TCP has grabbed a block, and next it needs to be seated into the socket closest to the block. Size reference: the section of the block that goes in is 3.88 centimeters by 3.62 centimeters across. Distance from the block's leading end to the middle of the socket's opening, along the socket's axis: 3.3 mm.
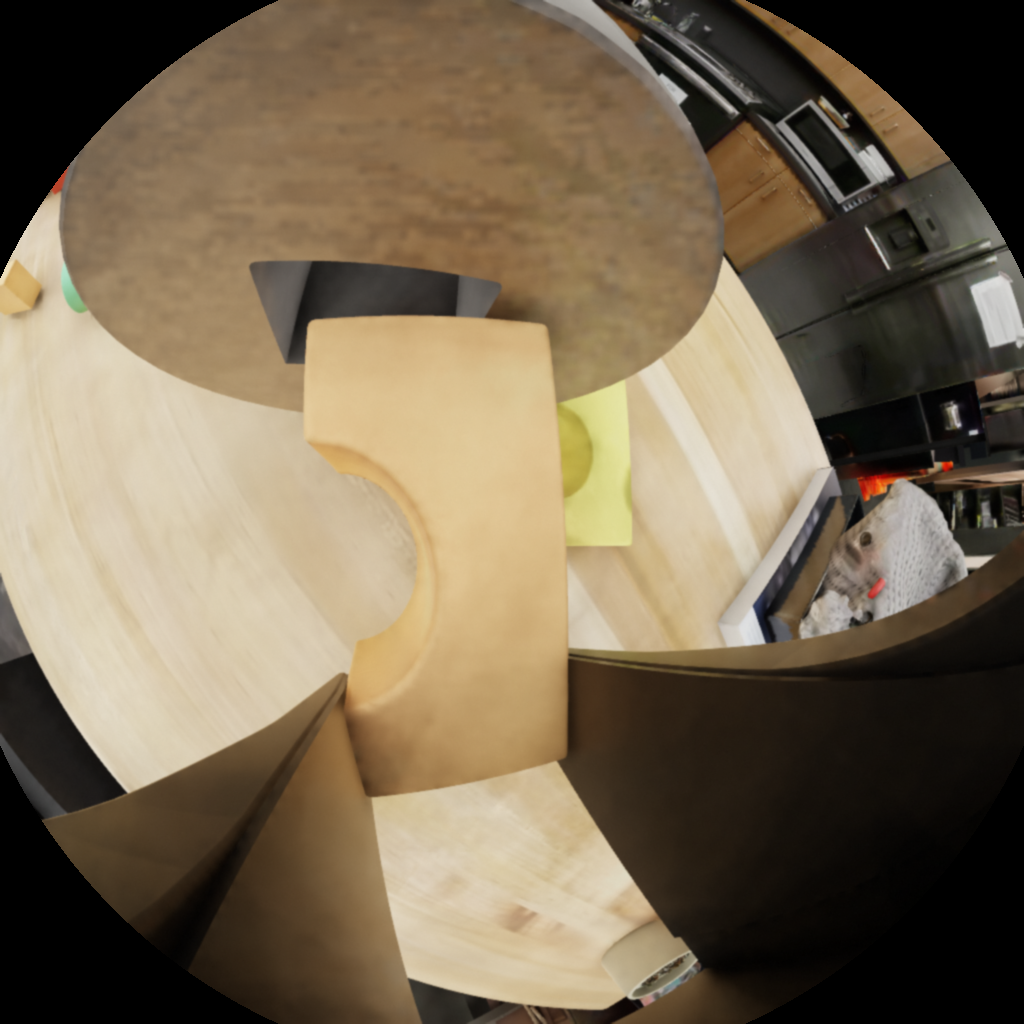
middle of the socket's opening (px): (370, 326)
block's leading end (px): (421, 355)
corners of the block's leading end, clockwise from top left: (306, 316), (550, 321), (492, 383), (333, 386)
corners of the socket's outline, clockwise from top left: (246, 261), (505, 283), (452, 374), (285, 363)
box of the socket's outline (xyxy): [246, 261, 505, 374]
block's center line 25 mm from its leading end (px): (426, 483)
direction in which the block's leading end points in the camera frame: [-0.06, -1.00, -0.03]
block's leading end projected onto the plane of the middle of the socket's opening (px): (423, 340)

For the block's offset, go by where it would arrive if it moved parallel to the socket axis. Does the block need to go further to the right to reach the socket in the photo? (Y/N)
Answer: N

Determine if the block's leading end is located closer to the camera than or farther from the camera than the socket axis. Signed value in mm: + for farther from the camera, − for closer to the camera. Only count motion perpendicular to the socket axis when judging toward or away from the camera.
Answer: 4.0

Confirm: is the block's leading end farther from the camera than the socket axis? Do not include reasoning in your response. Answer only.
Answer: yes

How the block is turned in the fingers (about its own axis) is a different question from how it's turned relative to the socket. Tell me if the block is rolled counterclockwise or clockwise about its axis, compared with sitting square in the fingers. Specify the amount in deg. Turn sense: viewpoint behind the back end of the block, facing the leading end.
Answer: 2.8 degrees counterclockwise

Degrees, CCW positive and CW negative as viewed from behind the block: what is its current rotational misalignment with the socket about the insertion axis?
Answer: 2.4°

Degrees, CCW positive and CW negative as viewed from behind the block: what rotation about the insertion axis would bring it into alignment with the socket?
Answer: -2.4°

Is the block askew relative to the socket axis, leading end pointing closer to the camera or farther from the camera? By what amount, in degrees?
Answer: 4.7 degrees closer

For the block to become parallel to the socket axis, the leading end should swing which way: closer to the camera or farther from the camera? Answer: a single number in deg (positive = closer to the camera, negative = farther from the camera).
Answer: -4.7

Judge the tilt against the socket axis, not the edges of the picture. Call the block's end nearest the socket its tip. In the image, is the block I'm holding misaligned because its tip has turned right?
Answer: No

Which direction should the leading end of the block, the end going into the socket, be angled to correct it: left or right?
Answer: right
